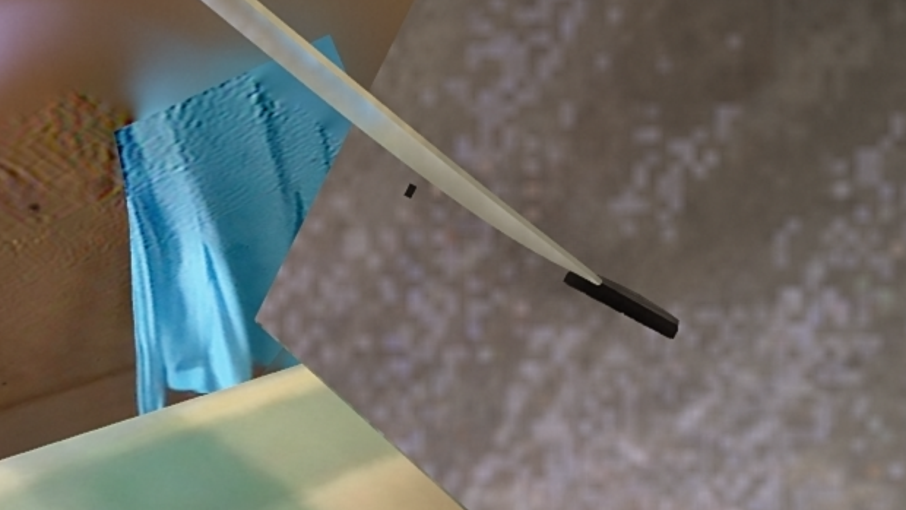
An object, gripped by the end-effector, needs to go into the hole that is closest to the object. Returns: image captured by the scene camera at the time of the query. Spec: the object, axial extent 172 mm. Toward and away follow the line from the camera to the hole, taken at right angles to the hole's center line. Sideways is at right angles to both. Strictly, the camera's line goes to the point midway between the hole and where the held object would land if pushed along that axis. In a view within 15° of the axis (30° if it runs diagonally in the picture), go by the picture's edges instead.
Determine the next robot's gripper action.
Swing the object's rear end 4° toward the bottom of the picture and 4° away from the viewer, pivoting on its leading end. Shift the object 3.7 mm toward the viewer. Then push it straight in.
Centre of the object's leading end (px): (579, 273)
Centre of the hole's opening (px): (620, 298)
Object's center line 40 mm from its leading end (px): (268, 56)
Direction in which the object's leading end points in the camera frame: [0.61, 0.31, 0.73]
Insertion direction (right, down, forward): [0.68, 0.28, 0.68]
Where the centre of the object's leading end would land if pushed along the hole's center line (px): (597, 283)
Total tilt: 5°
